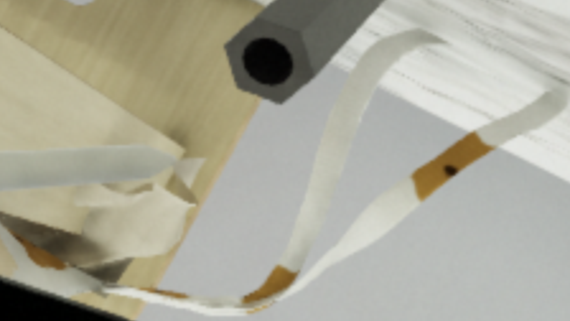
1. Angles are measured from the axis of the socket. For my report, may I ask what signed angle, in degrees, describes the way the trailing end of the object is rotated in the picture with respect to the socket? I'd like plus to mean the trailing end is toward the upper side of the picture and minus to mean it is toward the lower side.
+18°
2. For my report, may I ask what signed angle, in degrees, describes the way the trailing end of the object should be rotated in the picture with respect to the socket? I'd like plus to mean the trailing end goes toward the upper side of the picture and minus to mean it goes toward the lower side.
-18°
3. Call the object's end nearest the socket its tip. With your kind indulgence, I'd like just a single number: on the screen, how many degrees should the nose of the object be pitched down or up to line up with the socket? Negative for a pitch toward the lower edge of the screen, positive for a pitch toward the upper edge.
+18°
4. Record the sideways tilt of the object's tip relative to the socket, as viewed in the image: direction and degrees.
Right, 11°
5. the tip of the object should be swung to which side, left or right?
left
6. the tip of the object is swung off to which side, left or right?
right
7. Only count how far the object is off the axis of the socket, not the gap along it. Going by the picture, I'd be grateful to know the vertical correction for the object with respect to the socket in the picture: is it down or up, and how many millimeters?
Up, 3.3 mm
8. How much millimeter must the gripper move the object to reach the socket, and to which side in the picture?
1.8 mm to the right
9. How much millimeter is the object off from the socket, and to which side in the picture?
1.8 mm to the left
